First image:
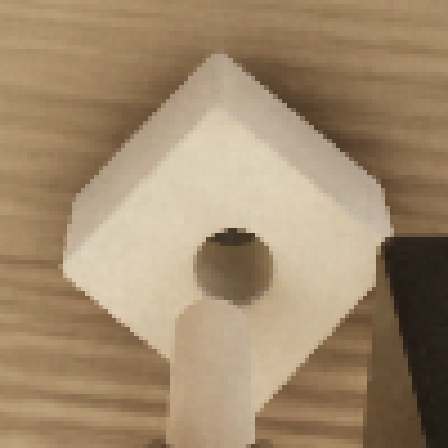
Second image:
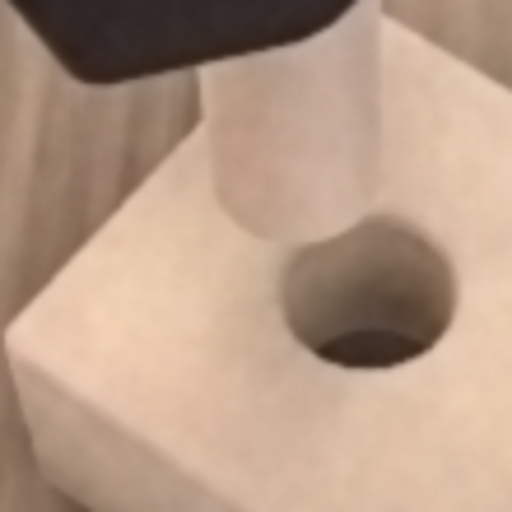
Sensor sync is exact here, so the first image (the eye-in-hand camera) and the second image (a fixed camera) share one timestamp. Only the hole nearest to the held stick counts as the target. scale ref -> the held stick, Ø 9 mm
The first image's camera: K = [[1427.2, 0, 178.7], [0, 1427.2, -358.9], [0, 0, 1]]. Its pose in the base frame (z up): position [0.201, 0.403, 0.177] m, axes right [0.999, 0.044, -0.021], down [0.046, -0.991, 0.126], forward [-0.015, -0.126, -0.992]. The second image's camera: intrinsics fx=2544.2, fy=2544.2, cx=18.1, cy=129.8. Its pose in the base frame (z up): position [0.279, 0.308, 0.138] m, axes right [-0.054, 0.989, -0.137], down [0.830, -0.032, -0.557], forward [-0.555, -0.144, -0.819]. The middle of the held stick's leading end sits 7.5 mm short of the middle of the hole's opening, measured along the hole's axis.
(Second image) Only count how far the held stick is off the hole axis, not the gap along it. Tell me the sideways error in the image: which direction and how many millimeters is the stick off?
Left, 3.3 mm
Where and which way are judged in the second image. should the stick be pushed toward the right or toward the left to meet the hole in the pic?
toward the right
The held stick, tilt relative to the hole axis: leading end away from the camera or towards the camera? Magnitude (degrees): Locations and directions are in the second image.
towards, 1°
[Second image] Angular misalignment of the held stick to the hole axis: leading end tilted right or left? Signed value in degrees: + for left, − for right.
0
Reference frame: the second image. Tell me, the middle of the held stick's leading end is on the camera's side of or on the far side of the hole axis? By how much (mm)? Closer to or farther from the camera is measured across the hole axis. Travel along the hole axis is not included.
far side, 2.6 mm
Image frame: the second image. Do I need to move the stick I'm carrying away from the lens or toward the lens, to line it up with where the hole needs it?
I need to move it toward the lens.
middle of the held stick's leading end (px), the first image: (212, 332)
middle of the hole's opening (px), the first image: (234, 269)
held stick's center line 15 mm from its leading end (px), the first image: (211, 419)
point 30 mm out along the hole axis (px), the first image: (239, 439)
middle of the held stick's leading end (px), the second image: (297, 175)
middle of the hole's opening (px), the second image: (368, 287)
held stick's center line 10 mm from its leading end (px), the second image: (289, 63)
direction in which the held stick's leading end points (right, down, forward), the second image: [0.13, 0.56, 0.82]
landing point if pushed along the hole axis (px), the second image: (303, 249)
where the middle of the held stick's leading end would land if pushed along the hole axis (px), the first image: (212, 294)
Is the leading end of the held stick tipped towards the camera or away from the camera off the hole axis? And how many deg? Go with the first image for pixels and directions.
0°
